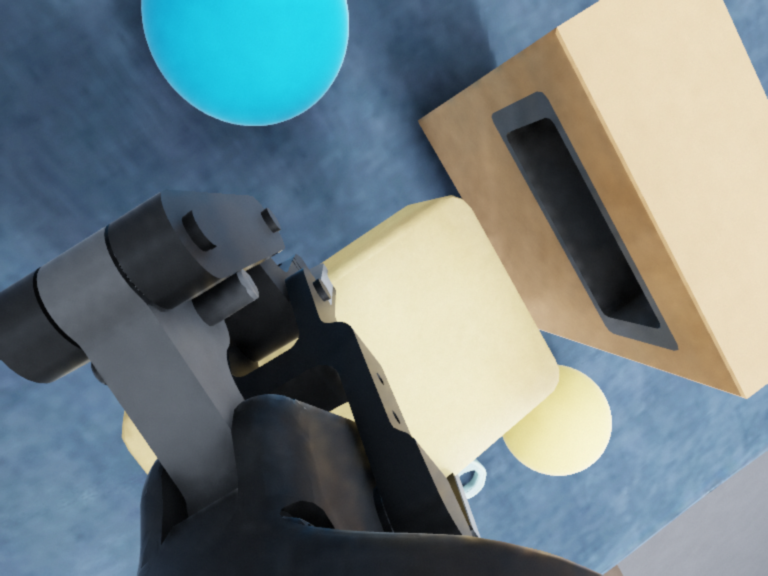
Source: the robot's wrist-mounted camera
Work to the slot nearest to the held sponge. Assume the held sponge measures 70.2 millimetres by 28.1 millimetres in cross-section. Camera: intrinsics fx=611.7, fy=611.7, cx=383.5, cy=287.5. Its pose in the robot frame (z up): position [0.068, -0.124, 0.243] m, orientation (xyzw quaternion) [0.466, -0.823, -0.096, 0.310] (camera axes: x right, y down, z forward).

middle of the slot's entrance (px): (580, 227)
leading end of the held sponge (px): (493, 285)
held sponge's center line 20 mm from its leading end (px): (446, 321)
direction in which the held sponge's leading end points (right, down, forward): [0.78, -0.56, 0.28]
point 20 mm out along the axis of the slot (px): (530, 261)
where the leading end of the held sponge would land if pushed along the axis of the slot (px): (577, 228)
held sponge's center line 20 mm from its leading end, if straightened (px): (442, 320)
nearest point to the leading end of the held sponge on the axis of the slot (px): (496, 285)
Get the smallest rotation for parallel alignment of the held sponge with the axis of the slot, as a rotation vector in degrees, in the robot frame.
[-8, 0, 4]
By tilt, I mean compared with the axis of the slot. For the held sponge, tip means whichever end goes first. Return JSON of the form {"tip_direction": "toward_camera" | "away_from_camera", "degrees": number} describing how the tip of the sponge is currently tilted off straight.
{"tip_direction": "away_from_camera", "degrees": 9}
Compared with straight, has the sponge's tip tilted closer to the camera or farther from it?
Farther from the camera.
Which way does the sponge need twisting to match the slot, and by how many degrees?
Counterclockwise, 2°
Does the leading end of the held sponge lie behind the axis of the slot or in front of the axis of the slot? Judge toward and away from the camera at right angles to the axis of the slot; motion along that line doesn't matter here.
behind
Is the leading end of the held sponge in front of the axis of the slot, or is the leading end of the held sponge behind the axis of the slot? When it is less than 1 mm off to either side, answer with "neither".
behind
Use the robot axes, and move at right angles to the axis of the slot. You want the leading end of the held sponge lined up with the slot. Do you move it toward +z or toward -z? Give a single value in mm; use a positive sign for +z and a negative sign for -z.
1.9
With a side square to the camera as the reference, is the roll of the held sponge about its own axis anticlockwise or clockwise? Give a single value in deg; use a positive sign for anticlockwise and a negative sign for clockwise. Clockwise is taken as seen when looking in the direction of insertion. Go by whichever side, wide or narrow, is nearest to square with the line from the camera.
-20
